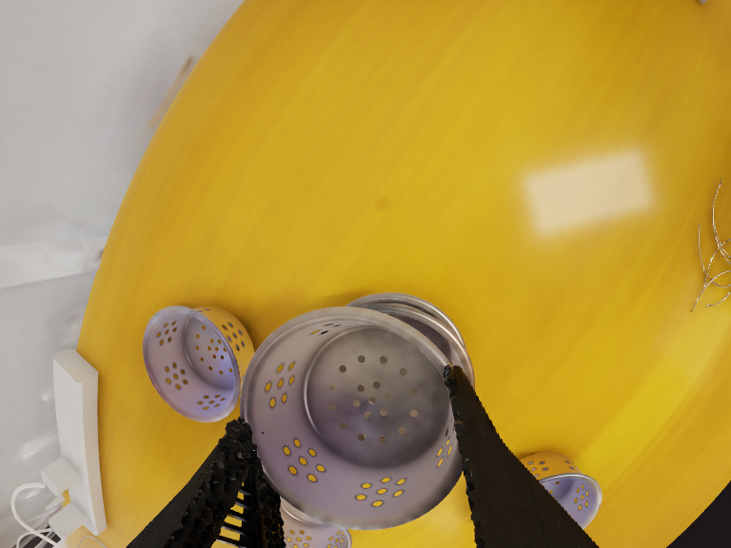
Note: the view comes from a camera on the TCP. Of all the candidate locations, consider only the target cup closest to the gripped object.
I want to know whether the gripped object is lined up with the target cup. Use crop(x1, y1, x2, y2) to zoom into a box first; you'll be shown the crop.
crop(180, 170, 540, 530)
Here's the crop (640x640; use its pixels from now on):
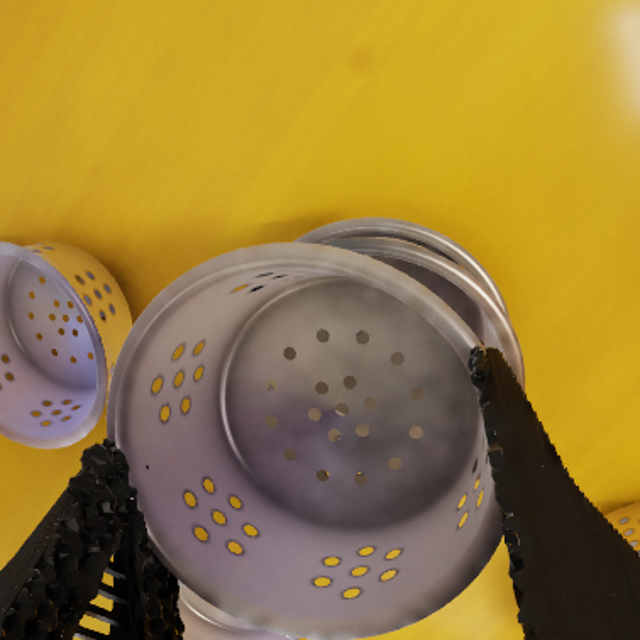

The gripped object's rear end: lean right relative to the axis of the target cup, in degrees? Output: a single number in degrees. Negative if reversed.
-8

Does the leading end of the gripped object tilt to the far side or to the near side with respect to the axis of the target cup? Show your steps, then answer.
Leading end at [342, 408]
30 mm back along its center line: [301, 452]
If it were straight, that would be at [318, 485]
The difference has a component of 24.3 px to the near side
At about 4.49 px/mm, that's 24.3 / 4.49 = 5.4 mm
Its rear end leans asin(5.4 / 30) = 10° that way, so its leading end points to the far side
Answer: far side

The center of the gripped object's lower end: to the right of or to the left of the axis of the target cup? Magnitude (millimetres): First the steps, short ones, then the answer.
Leading end at [342, 408], target cup at [365, 394]
Gap along the axis ≈ 8.7 mm
Pushed straight in, it lands at [347, 391]
Its miss has a component of 17.5 px left
Scale that way ≈ 4.3 px/mm
Offset = 17.5 / 4.3 = 4.1 mm
Answer: left, 4.1 mm
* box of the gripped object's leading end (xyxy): [220, 276, 478, 527]
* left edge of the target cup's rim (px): [226, 354]
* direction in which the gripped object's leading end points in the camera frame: [0.26, 0.08, 0.96]
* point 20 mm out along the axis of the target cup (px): [354, 437]
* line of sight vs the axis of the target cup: 27 degrees
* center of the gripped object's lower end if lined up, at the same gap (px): [361, 411]
